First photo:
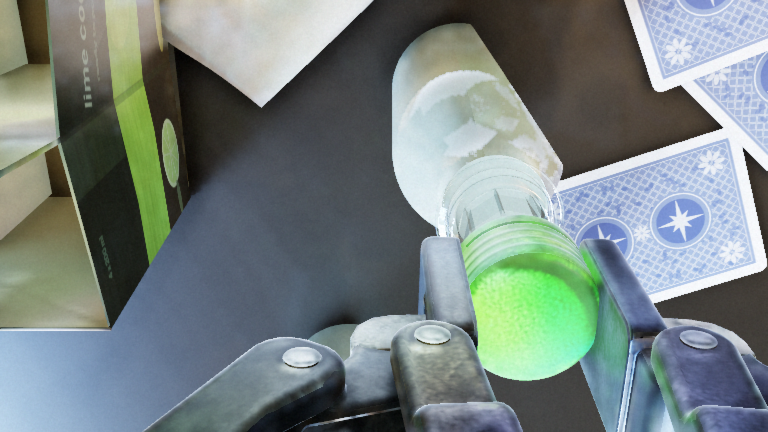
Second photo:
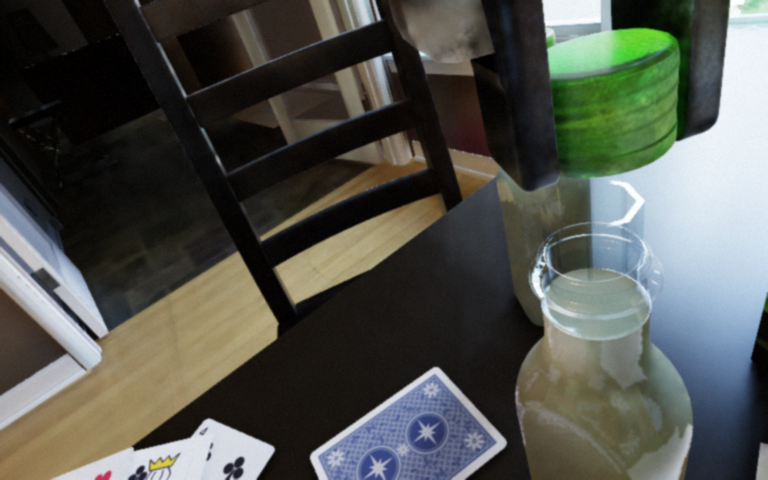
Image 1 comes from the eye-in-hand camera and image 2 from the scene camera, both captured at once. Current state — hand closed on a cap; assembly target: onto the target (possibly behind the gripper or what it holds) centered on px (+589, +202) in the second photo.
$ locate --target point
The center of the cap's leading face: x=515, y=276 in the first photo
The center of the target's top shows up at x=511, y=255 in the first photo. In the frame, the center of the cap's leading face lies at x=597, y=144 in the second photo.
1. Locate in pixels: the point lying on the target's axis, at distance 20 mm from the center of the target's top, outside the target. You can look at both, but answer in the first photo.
x=524, y=297

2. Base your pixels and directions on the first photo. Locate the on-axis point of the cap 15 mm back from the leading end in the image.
x=528, y=313

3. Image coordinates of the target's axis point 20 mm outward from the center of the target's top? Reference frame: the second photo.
x=586, y=116

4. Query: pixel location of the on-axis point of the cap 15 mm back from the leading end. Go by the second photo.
x=593, y=68

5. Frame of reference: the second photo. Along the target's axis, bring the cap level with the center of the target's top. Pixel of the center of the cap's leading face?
x=598, y=205

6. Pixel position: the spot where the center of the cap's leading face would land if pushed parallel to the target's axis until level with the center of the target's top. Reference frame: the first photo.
x=506, y=247

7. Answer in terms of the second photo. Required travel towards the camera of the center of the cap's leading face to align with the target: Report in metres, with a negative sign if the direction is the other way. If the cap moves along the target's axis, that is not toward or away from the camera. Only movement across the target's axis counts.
-0.0011

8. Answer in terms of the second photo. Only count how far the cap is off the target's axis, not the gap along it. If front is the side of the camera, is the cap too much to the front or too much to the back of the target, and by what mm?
Too much to the front, 1.1 mm.

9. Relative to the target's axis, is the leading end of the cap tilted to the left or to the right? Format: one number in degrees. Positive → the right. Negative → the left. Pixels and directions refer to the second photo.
1

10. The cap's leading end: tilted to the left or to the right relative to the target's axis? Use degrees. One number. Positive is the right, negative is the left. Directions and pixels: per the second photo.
1

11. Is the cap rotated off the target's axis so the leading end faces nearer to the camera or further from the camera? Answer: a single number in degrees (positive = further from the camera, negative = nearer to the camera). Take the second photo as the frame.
0
